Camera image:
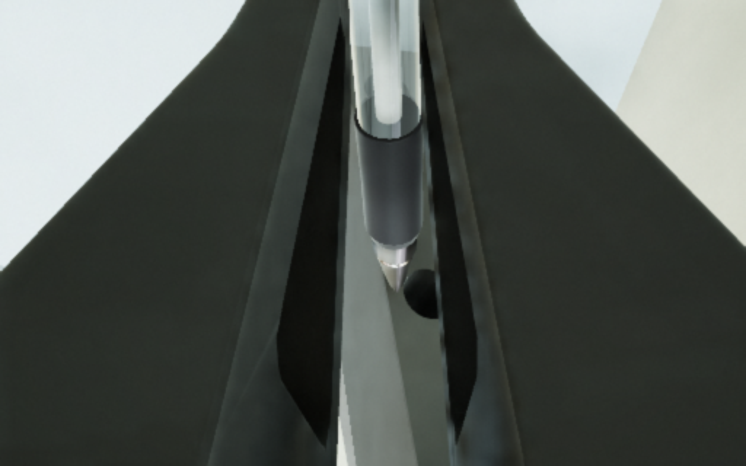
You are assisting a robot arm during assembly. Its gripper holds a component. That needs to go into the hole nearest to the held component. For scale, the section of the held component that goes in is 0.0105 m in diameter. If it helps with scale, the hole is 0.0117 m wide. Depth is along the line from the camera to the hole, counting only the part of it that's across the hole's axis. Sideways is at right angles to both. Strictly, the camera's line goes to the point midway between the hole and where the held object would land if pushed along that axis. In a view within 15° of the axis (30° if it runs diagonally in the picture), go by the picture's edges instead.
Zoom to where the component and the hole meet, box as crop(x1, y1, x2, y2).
crop(300, 140, 580, 420)
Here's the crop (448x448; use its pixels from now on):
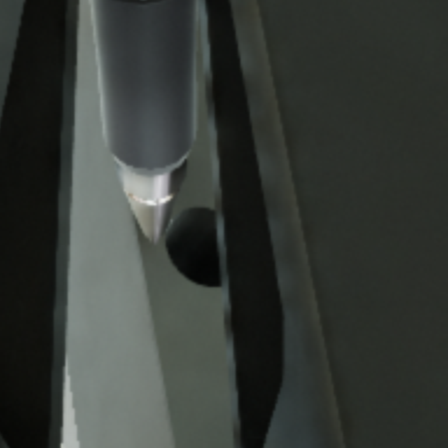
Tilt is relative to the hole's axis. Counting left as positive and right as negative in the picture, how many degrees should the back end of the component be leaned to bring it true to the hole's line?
-19.1°
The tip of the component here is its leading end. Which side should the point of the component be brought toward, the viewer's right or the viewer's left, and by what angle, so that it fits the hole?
The viewer's left, 19.1°
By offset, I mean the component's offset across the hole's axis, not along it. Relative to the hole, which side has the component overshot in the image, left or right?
Left
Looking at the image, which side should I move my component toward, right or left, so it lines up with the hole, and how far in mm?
Right, 5.6 mm
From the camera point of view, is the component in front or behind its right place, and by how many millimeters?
In front, 5.7 mm
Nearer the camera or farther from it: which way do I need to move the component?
Farther from it.
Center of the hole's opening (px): x=206, y=246
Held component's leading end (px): x=154, y=241
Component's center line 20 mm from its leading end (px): x=150, y=155
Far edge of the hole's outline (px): x=229, y=218
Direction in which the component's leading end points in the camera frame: [0.05, 0.56, 0.82]
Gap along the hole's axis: 1.4 mm
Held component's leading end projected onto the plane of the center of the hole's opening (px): x=151, y=246
